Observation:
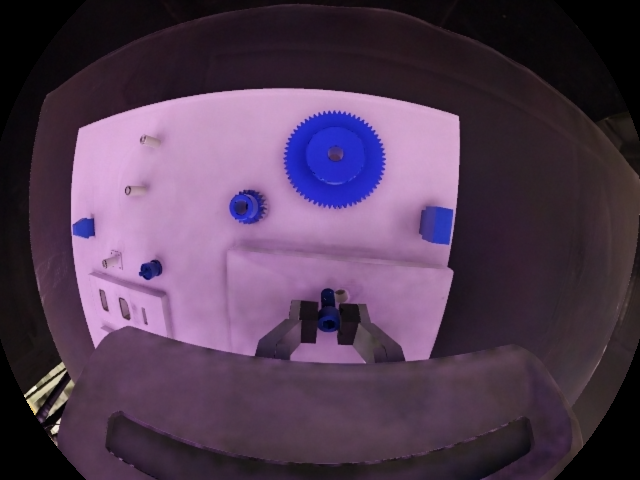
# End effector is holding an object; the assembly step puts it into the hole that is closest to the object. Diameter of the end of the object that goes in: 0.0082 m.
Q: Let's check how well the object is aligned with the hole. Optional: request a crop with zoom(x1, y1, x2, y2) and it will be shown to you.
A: zoom(260, 250, 360, 350)
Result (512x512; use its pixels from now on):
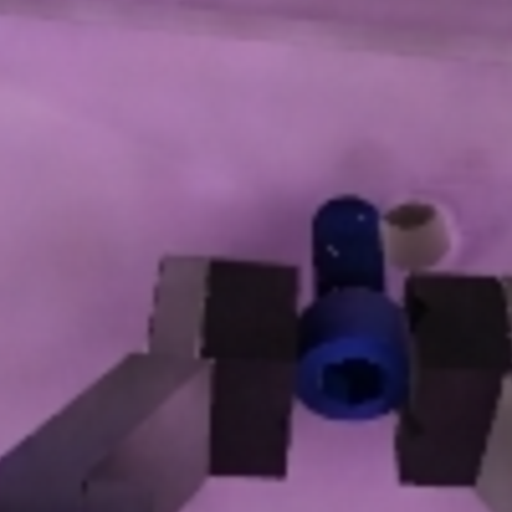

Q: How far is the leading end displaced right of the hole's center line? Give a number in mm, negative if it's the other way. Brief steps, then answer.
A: Leading end at (346, 220), hole at (413, 237)
Gap along the axis ≈ 1.3 mm
Pushed straight in, it lands at (346, 215)
Its miss has a component of 65.6 px left
Scale that way ≈ 8.24 px/mm
Offset = 65.6 / 8.24 = 8.0 mm
So: -8.0

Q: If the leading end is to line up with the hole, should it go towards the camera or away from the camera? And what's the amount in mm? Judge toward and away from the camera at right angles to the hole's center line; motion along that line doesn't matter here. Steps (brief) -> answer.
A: Leading end at (346, 220), hole at (413, 237)
Gap along the axis ≈ 1.3 mm
Pushed straight in, it lands at (346, 215)
Its miss has a component of 26.9 px towards the camera
Scale that way ≈ 7.55 px/mm
Offset = 26.9 / 7.55 = 3.6 mm
So: away, 3.6 mm

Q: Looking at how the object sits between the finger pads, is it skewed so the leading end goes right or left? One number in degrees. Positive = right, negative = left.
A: 0

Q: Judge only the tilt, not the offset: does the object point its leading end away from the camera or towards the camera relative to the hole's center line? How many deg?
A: towards, 16°

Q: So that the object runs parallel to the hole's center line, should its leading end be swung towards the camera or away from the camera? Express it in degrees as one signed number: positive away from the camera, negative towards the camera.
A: +16
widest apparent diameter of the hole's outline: 74 px
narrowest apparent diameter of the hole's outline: 67 px
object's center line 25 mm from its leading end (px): (350, 365)
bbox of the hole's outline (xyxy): [376, 203, 450, 270]
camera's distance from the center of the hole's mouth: 14.6 cm
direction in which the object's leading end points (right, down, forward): [0.01, -0.41, 0.91]
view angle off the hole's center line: 23°
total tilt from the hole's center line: 16°
